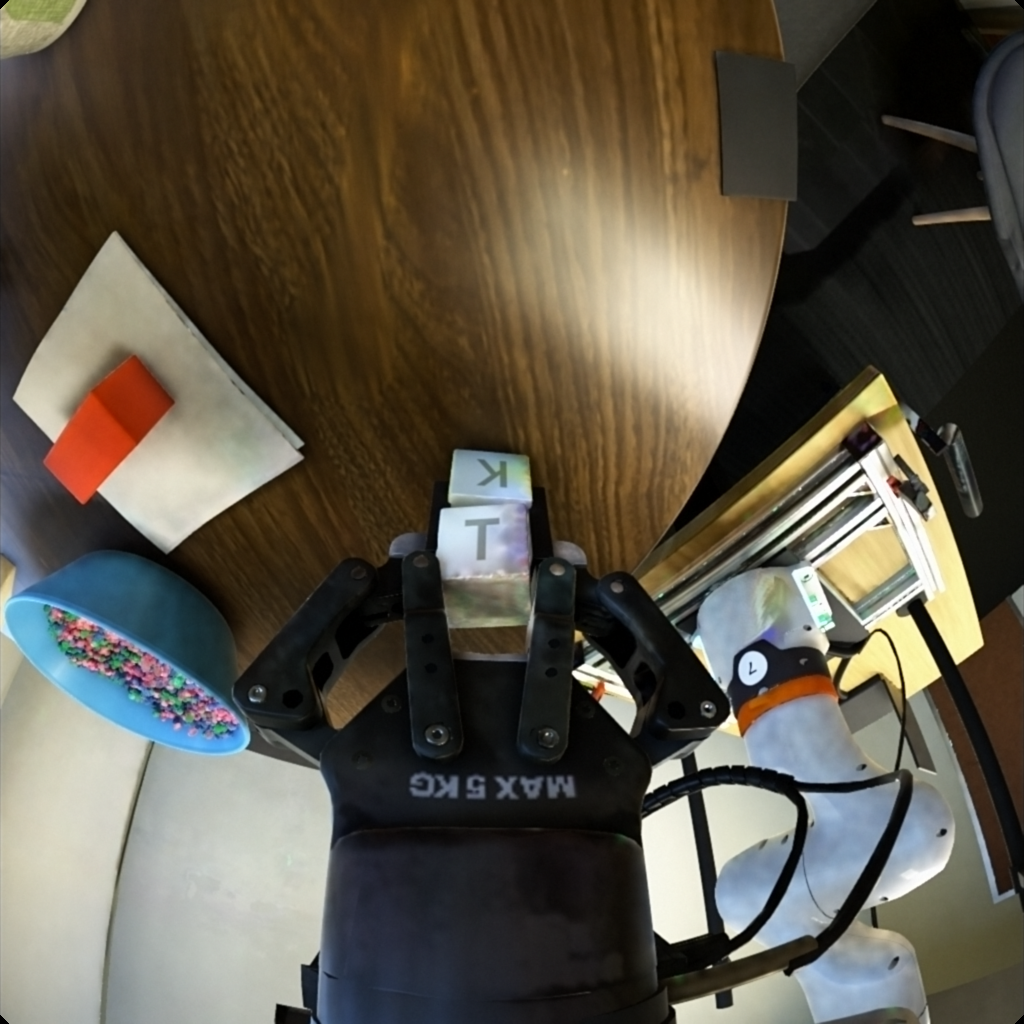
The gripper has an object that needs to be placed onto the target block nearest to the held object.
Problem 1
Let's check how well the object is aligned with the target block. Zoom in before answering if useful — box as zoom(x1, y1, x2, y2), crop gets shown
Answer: zoom(390, 430, 600, 640)
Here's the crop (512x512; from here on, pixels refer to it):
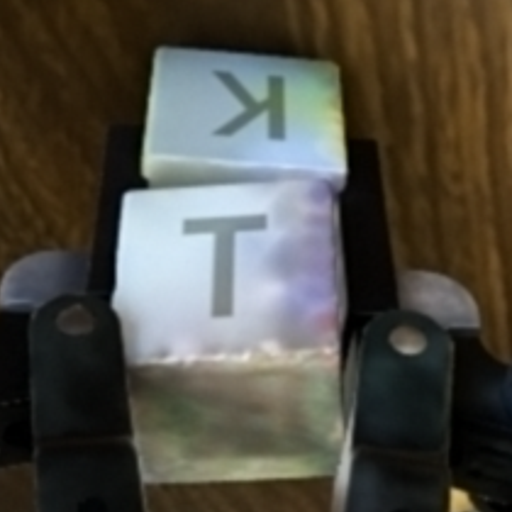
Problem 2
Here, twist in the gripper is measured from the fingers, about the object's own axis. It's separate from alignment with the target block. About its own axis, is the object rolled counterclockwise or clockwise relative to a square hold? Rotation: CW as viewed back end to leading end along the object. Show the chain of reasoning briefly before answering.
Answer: Across its leading end, its midline runs from [139, 256] to [336, 246]
Square in the fingers, that would run from [137, 245] to [335, 258]
So it's rolled about 10° counterclockwise
So: counterclockwise
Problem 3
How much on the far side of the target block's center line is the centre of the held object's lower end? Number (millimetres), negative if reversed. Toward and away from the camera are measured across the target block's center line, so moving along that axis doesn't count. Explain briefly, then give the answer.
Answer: Leading end at [237, 251], target block at [237, 238]
Gap along the axis ≈ 3.0 mm
Pushed straight on, it lands at [237, 238]
Its miss has a component of 0.9 px toward the camera
Scale that way ≈ 4.82 px/mm
Offset = 0.9 / 4.82 = 0.2 mm
So: -0.2
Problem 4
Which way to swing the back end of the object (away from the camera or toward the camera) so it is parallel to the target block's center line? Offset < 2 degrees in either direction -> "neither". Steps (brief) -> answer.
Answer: Leading end at [237, 251]
30 mm back along its center line: [232, 420]
If it were straight, that would be at [232, 411]
The difference has a component of 9.6 px away from the camera
At about 4.65 px/mm, that's 9.6 / 4.65 = 2.1 mm
Its back end leans asin(2.1 / 30) = 4° that way, so its leading end points toward the camera
So: toward
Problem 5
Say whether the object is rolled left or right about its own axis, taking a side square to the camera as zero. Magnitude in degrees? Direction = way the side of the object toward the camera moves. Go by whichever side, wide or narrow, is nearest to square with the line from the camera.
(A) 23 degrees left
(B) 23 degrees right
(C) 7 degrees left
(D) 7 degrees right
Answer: C
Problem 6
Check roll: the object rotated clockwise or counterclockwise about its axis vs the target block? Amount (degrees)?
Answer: 10 degrees counterclockwise
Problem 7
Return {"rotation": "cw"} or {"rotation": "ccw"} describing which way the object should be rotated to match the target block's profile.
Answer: {"rotation": "cw"}
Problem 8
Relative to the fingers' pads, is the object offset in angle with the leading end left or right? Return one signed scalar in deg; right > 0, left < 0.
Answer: 0
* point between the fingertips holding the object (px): [240, 173]
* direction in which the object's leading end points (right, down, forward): [-0.01, -0.72, 0.70]
